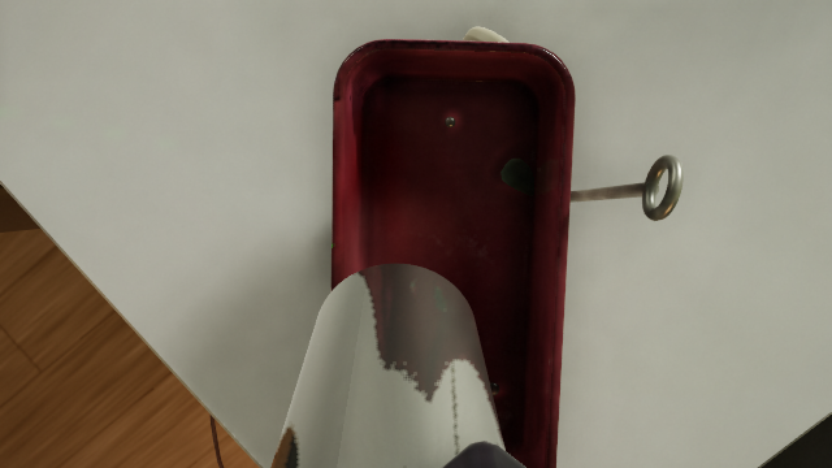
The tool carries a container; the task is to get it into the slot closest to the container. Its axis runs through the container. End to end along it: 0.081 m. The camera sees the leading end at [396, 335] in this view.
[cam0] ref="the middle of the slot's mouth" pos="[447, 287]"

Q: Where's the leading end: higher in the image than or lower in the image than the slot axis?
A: lower
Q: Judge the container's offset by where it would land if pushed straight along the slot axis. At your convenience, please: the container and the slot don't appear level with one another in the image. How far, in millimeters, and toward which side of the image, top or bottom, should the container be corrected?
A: Toward the top, 7.7 mm
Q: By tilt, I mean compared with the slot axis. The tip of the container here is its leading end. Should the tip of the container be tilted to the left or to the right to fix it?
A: The tip should be tilted to the right.
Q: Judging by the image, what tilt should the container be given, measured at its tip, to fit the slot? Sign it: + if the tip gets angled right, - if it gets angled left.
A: 2°
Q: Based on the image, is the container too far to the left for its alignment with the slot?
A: Yes
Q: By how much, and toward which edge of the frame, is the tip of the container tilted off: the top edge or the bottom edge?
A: 14° toward the top edge
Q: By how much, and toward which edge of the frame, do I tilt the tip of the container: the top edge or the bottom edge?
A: 14° toward the bottom edge
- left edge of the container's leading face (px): [315, 336]
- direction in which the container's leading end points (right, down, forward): [-0.02, -0.34, 0.94]
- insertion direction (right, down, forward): [0.03, -0.09, 1.00]
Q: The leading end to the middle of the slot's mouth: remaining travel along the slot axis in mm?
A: Hard to tell from nearly end-on: about 1 to 14 mm. A look from the side would help.
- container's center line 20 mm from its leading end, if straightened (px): [388, 370]
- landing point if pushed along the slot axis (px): [398, 323]
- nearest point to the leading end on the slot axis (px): [449, 296]
